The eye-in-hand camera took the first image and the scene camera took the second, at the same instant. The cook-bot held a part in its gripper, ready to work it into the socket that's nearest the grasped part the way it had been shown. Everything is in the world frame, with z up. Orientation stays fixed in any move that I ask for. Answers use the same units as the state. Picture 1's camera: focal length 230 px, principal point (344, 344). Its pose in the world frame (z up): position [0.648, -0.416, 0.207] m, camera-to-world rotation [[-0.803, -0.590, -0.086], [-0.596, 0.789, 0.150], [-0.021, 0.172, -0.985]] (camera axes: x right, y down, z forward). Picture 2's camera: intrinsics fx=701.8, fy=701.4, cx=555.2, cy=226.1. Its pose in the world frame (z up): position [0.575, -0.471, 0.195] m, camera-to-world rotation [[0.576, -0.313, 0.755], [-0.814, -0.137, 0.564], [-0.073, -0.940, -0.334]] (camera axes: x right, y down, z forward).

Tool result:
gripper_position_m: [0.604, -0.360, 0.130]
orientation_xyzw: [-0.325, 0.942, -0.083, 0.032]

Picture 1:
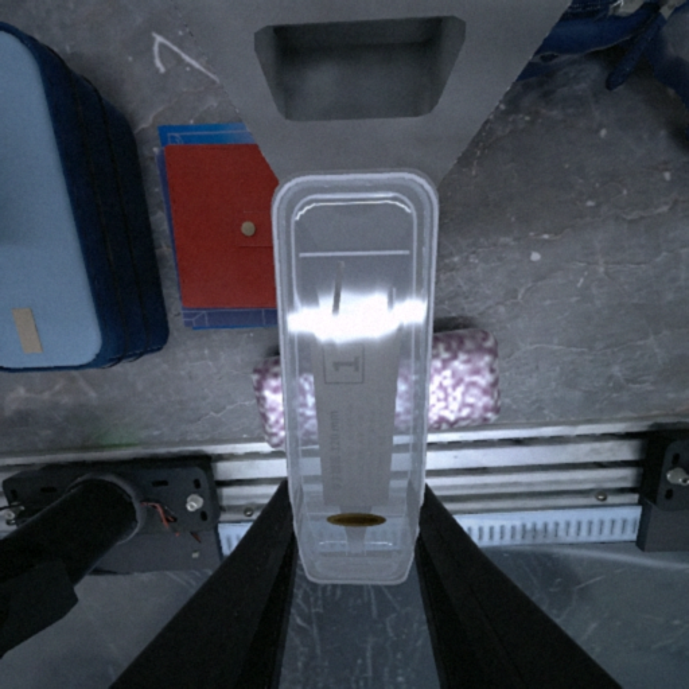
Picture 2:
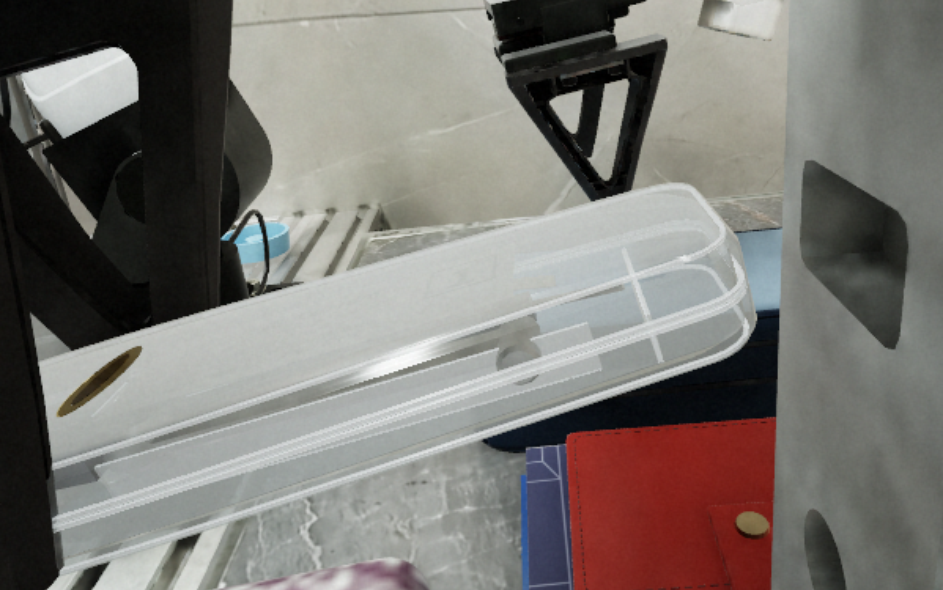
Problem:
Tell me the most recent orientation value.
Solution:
[-0.325, 0.942, -0.083, 0.032]
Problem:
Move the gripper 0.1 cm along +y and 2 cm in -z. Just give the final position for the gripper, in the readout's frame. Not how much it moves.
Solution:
[0.604, -0.359, 0.110]
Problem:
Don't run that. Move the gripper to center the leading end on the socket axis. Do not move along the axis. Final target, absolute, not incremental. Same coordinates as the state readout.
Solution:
[0.603, -0.360, 0.130]
